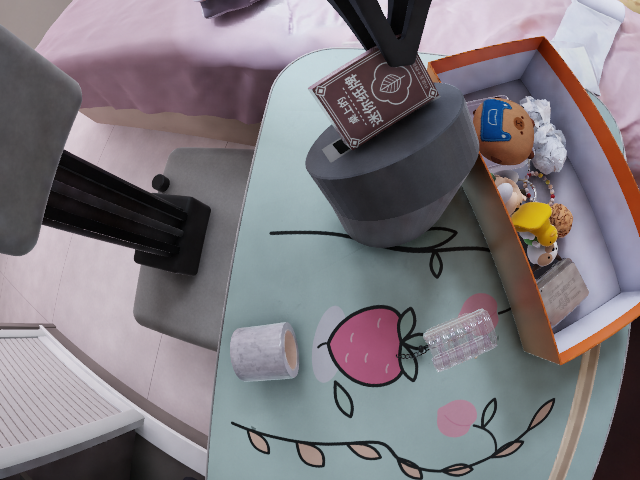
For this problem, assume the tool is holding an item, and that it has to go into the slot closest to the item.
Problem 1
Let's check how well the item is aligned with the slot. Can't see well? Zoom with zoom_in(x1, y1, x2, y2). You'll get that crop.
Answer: zoom_in(280, 0, 530, 250)
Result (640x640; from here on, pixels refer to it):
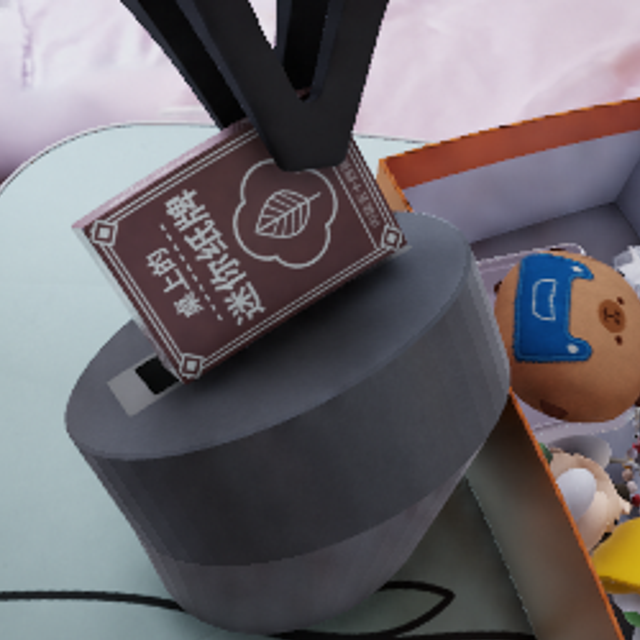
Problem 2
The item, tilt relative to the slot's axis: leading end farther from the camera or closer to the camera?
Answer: Closer
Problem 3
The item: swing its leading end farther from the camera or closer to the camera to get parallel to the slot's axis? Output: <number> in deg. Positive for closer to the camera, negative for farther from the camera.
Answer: -4
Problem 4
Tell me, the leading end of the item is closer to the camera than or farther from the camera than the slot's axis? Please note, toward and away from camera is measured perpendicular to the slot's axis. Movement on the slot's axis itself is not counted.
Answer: Closer
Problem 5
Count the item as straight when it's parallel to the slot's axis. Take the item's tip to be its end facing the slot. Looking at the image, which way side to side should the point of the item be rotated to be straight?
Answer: Left
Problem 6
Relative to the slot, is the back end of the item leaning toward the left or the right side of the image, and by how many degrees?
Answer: Toward the left side, 3 degrees
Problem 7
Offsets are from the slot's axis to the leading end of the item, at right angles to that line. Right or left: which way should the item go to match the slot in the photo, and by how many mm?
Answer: Left, 7.3 mm
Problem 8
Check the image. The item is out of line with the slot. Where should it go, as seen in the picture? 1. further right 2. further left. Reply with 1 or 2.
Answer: 2
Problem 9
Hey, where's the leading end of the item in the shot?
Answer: (285, 305)
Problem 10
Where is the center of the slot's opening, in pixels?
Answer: (255, 313)
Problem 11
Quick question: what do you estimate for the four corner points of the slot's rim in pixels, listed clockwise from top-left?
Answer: (133, 369), (342, 244), (383, 259), (154, 396)
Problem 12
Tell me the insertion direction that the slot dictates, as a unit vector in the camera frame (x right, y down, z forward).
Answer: [0.51, 0.66, 0.55]
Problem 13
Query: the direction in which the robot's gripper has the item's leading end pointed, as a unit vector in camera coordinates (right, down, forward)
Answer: [0.55, 0.69, 0.48]
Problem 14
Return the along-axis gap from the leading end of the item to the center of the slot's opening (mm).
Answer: 2.8
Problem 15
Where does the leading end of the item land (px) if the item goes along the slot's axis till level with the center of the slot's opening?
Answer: (290, 315)
